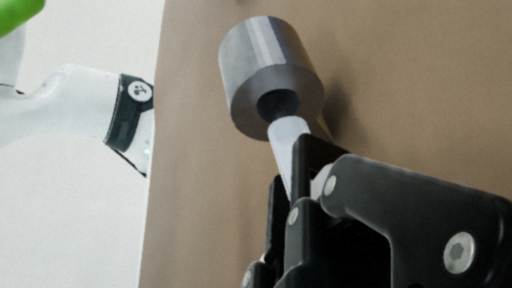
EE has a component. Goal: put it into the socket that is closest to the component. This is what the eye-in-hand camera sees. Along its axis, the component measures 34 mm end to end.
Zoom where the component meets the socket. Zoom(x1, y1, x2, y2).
zoom(230, 70, 330, 170)
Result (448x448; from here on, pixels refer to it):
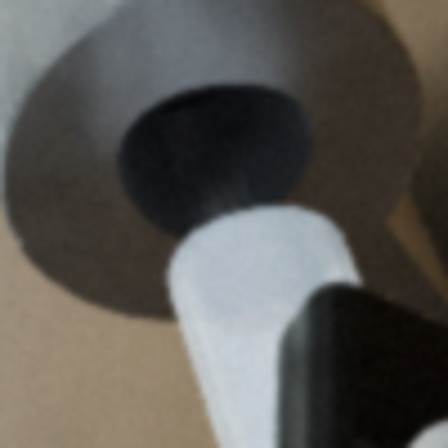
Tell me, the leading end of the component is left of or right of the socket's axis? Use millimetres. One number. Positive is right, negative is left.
0.1
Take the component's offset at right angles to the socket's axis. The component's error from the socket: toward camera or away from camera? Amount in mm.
Away from camera, 3.1 mm.
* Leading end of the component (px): [256, 274]
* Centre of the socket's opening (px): [215, 161]
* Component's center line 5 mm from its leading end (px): [269, 311]
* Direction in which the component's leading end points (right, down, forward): [-0.17, -0.65, 0.74]
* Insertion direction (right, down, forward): [-0.18, -0.67, 0.72]
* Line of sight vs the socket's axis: 39.9°
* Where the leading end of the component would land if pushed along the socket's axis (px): [225, 185]
